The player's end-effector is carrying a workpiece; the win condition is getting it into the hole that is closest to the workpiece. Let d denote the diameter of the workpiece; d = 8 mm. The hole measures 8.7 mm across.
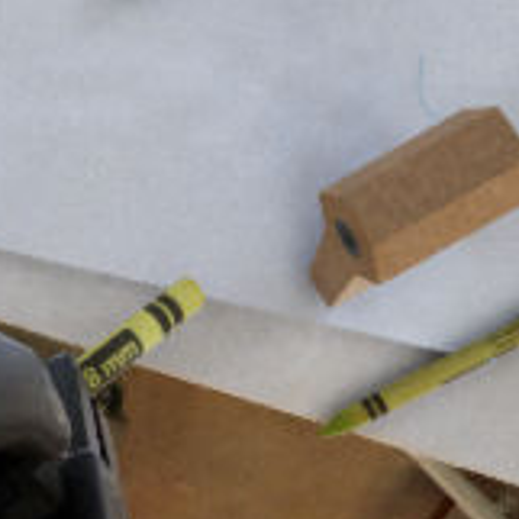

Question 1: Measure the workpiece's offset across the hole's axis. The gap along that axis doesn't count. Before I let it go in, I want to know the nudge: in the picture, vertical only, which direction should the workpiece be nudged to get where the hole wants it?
Down
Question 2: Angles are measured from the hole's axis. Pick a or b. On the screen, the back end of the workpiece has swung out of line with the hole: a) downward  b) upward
a
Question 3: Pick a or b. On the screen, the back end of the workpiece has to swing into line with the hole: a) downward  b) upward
b
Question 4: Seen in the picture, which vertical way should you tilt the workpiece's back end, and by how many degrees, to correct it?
Up, 8°
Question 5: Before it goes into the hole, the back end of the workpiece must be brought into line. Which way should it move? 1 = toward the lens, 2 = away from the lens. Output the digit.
2
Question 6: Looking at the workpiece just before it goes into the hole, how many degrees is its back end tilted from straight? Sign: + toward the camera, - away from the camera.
+27°
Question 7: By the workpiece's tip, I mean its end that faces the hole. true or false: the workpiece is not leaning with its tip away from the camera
false
